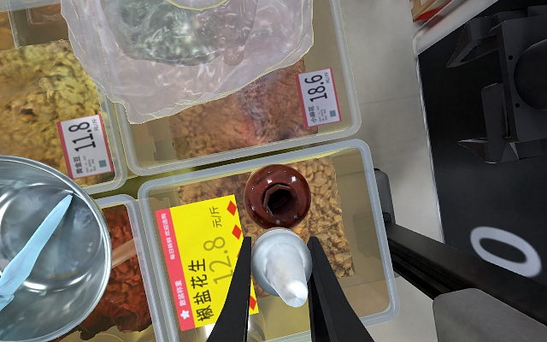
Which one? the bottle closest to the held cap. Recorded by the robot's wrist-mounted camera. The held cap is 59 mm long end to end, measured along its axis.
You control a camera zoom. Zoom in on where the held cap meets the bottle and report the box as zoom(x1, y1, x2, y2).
zoom(150, 100, 390, 340)
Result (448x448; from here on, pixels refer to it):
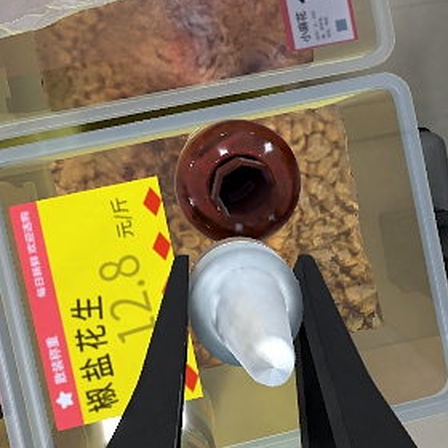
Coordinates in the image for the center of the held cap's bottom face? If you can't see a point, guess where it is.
[238, 289]
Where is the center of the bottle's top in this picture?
[247, 193]
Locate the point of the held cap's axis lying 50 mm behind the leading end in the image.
[267, 349]
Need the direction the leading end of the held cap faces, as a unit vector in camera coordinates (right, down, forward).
[-0.08, 0.10, 0.99]
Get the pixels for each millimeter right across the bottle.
3.0
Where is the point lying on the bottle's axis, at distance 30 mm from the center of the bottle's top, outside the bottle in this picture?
[258, 208]
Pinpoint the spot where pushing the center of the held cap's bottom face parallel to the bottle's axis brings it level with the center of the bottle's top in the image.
[229, 256]
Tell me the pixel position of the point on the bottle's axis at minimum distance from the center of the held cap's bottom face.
[260, 211]
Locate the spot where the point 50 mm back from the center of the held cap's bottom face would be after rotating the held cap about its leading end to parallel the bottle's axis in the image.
[263, 383]
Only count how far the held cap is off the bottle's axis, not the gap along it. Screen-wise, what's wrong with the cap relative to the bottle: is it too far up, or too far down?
It's too far down on the screen.
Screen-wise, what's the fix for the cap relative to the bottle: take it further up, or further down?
Take it further up on the screen.
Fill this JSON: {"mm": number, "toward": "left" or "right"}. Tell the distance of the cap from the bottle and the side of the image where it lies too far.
{"mm": 6, "toward": "left"}
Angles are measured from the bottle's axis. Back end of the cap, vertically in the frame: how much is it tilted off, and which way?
7°, up
